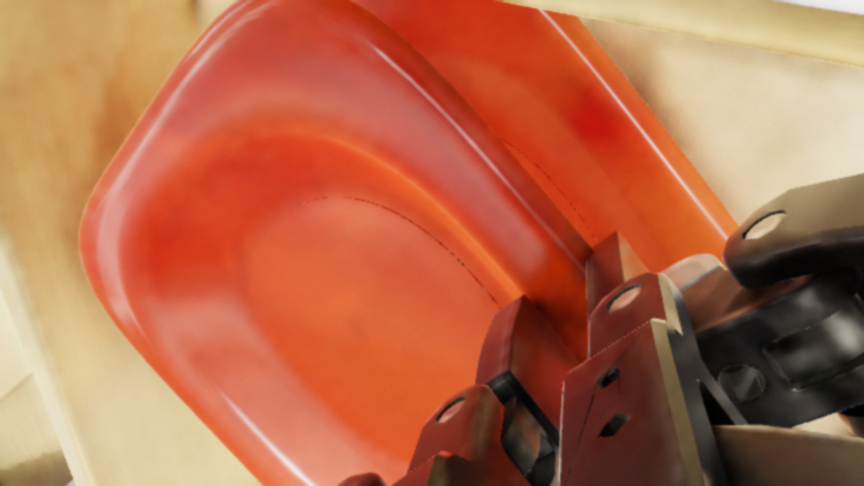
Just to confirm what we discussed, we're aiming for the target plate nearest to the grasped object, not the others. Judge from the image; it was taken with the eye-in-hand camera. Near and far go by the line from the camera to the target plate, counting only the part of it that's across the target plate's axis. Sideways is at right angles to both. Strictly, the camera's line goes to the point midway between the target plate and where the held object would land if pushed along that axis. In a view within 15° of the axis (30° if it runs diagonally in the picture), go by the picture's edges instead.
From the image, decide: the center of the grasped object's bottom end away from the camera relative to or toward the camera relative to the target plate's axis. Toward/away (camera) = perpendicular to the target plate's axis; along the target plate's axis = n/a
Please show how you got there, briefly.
Leading end at [384, 339], target plate at [453, 283]
Gap along the axis ≈ 39.2 mm
Pushed straight in, it lands at [465, 260]
Its miss has a component of 24.5 px toward the camera
Scale that way ≈ 2.45 px/mm
Offset = 24.5 / 2.45 = 10.0 mm
So: Toward

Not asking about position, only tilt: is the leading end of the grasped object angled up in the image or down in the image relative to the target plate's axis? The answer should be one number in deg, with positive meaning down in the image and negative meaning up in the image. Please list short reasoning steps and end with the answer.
Leading end at [384, 339]
10 mm back along its center line: [362, 365]
If it were straight, that would be at [360, 363]
The difference has a component of 3.2 px down in the image
At about 4.22 px/mm, that's 3.2 / 4.22 = 0.8 mm
Its back end leans asin(0.8 / 10) = 5° that way, so its leading end points up in the image
So: -5

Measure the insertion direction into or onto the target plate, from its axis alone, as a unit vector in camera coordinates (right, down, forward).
[0.54, -0.48, 0.69]

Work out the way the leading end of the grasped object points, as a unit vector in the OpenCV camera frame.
[0.49, -0.54, 0.69]

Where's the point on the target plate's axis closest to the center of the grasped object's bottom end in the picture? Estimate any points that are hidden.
[373, 362]

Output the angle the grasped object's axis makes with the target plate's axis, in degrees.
4°
